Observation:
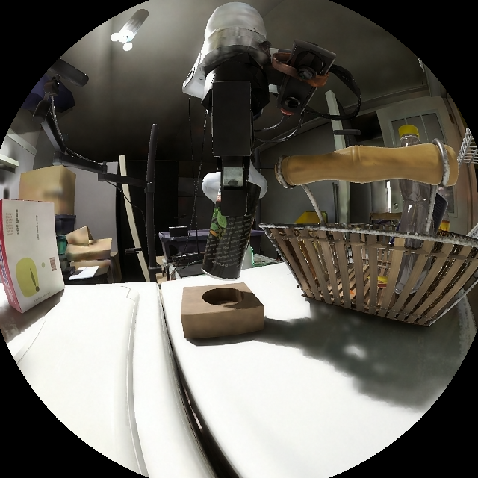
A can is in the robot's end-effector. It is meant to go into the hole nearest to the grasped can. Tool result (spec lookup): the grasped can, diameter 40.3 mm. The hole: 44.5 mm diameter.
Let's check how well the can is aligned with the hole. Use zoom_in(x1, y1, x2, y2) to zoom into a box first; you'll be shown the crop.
zoom_in(150, 200, 290, 340)
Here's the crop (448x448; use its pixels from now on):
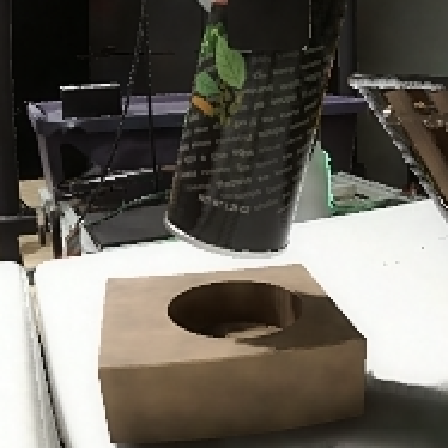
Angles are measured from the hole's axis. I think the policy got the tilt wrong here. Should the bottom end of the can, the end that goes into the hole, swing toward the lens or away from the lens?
toward
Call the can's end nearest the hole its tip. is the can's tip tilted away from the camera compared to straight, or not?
yes
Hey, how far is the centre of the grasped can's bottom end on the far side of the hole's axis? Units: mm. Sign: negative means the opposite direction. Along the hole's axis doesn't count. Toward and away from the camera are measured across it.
+2.7
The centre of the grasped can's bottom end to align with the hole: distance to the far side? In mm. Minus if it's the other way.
-2.7
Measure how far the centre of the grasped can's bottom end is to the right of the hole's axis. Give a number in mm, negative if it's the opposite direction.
-2.1
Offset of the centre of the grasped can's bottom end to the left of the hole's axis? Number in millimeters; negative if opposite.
+2.1
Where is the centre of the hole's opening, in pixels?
(235, 306)
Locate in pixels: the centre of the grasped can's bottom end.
(226, 233)
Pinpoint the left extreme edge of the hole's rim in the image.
(167, 308)
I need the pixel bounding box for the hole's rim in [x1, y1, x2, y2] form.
[167, 280, 303, 338]
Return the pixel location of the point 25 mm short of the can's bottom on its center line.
(242, 158)
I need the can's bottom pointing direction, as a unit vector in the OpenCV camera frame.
[-0.23, 0.96, 0.12]
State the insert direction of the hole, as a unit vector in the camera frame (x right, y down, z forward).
[0.01, 0.99, 0.12]
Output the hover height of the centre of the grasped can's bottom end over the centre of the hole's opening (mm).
24.6
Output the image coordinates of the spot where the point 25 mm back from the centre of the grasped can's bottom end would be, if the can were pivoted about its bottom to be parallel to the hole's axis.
(223, 156)
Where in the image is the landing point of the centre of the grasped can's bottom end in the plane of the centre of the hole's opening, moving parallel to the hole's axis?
(228, 303)
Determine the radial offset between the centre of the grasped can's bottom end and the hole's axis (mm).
3.4
